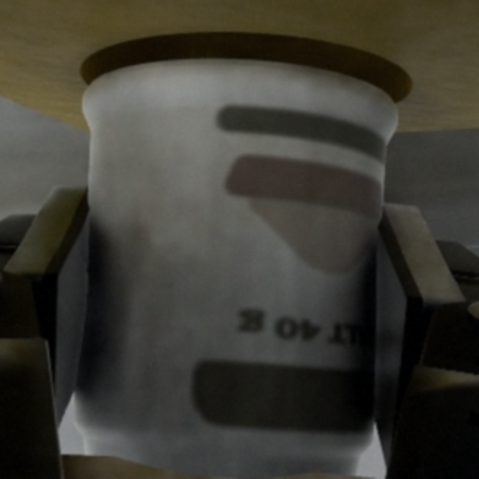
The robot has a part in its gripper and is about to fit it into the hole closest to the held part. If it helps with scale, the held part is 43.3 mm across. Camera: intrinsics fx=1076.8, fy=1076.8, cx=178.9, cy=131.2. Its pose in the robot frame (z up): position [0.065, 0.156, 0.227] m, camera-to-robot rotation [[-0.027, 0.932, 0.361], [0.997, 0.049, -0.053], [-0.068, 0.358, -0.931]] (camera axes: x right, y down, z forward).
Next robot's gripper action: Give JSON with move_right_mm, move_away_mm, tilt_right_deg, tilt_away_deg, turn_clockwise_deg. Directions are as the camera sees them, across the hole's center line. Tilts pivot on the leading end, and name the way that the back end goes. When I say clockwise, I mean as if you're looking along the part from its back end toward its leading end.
{"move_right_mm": 0.6, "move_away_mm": -2.2, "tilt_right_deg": 0, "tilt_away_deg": 0, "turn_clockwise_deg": 0}
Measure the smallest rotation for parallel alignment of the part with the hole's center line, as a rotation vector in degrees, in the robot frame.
[0, 0, 0]
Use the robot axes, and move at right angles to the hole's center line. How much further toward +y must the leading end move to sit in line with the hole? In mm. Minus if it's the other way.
0.6
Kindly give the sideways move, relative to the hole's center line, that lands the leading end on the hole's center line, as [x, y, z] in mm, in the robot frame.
[-1.2, 0.6, 1.8]
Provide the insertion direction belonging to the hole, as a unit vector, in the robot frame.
[-0.83, 0.00, -0.56]
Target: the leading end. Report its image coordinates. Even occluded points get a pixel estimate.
(239, 103)
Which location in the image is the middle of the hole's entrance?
(244, 84)
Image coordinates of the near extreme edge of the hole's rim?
(247, 32)
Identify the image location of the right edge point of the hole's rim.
(410, 91)
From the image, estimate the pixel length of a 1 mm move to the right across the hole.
7.3
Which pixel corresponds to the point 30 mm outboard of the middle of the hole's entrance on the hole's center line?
(233, 304)
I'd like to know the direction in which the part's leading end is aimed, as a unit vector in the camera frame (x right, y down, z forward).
[0.06, -0.97, 0.23]
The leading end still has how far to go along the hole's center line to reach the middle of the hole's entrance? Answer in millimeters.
2.2 mm
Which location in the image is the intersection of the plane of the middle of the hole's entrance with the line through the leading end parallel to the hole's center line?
(239, 88)
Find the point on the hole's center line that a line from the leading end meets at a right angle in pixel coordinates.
(243, 99)
